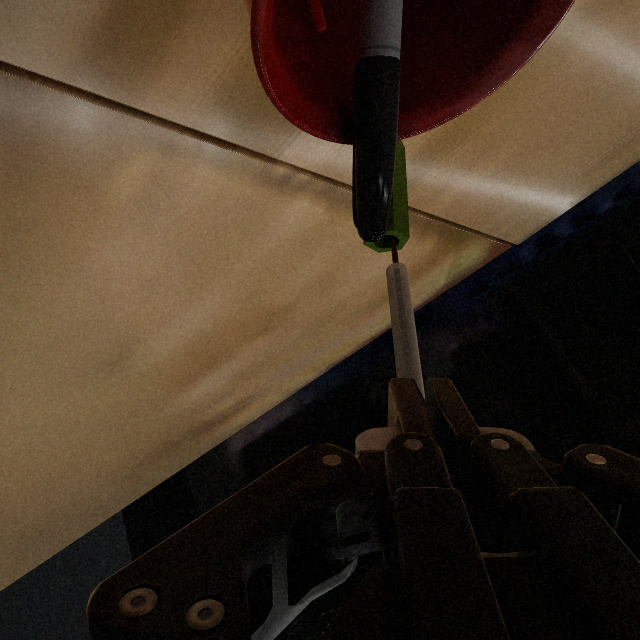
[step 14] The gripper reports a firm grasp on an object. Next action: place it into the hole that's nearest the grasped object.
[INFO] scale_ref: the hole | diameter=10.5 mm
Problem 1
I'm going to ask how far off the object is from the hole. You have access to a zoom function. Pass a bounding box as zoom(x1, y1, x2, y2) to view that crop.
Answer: zoom(340, 180, 480, 320)
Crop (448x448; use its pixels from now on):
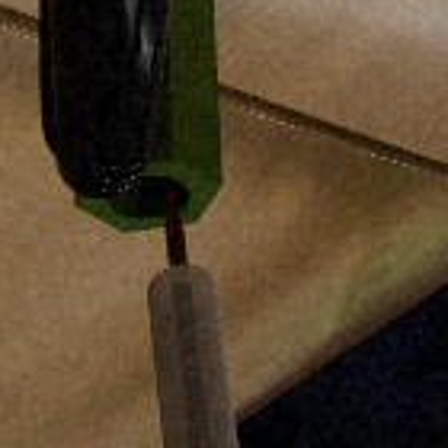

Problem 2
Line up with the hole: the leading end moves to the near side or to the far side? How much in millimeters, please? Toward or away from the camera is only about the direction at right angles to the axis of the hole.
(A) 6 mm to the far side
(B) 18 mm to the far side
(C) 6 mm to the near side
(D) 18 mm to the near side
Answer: A

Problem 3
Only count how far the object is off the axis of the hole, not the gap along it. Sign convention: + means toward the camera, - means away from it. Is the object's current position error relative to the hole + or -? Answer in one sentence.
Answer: The error is +.

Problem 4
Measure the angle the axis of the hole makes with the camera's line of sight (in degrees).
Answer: 60°

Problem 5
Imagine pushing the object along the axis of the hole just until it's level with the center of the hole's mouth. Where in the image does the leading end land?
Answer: (169, 172)

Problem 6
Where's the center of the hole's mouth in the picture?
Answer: (148, 197)

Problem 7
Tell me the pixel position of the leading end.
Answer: (170, 193)

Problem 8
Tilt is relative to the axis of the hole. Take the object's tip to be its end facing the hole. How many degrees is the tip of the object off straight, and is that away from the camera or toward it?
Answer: 16°, away from the camera

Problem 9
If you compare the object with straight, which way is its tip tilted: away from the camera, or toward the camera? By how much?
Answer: Away from the camera, 16 degrees

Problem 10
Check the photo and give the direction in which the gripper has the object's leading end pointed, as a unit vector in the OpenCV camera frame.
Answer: [0.00, -0.78, 0.63]

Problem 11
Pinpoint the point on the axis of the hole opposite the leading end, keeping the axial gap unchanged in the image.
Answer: (148, 218)

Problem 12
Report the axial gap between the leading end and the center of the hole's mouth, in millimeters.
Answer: 3 mm

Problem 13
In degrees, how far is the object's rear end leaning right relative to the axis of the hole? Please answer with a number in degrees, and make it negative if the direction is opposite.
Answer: 3

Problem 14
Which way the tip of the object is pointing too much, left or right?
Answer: It points too much to the left.

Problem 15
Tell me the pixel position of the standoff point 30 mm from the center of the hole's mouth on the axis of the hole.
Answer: (155, 416)

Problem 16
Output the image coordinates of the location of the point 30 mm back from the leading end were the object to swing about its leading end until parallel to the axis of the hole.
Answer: (178, 419)

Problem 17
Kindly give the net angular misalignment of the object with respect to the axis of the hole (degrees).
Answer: 16°
